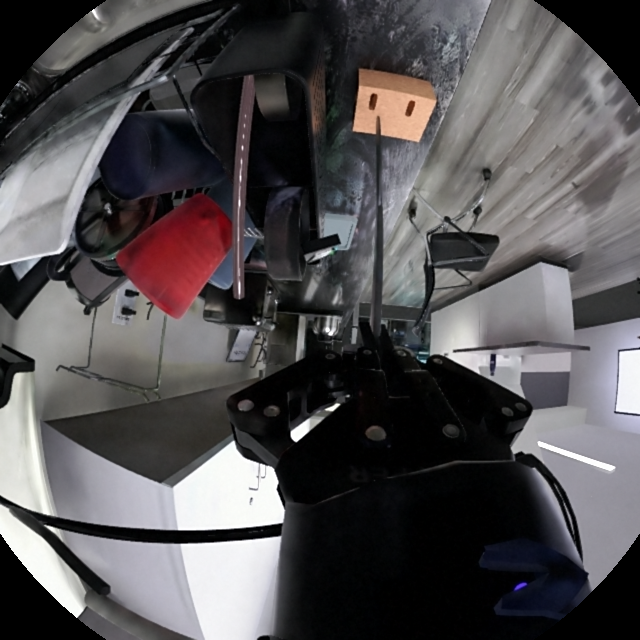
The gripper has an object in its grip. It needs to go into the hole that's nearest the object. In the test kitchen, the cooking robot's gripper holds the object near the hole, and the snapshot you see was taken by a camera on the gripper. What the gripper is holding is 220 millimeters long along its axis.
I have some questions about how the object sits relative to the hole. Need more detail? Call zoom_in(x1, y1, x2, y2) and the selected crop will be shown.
zoom_in(320, 70, 420, 170)
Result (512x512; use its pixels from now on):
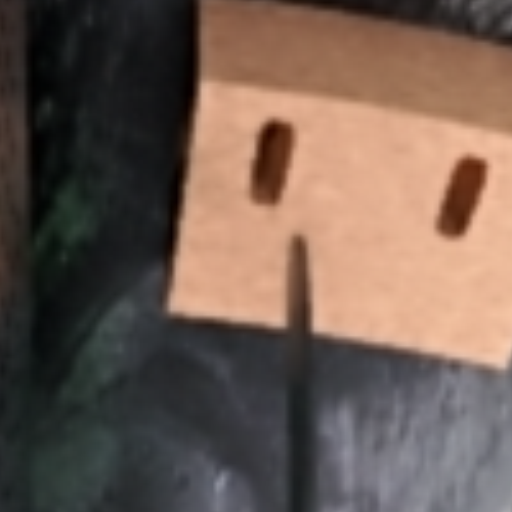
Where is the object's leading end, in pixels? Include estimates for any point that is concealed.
(294, 245)
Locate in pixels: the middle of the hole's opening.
(271, 164)
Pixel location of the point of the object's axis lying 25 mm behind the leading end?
(298, 333)
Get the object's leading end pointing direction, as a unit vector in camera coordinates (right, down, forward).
[0.09, -0.99, 0.13]
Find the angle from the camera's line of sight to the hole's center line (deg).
34
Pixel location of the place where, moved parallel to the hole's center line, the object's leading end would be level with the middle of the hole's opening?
(288, 159)
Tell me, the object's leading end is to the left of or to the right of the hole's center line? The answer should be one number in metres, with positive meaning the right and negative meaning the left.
+0.0033
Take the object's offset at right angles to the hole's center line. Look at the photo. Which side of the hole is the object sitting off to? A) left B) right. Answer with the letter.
B
